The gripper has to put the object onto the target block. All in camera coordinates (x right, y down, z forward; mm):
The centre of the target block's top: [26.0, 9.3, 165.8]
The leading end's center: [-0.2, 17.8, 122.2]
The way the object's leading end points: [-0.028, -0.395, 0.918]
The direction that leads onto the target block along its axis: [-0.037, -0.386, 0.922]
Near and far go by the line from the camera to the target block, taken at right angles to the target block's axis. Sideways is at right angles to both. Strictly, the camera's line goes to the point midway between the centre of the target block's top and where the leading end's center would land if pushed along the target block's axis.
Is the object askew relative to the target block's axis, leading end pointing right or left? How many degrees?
1° right

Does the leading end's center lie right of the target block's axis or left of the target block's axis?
left

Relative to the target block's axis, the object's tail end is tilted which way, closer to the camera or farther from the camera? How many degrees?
0°

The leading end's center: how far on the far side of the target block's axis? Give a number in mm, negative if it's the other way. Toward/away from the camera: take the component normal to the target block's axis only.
-16
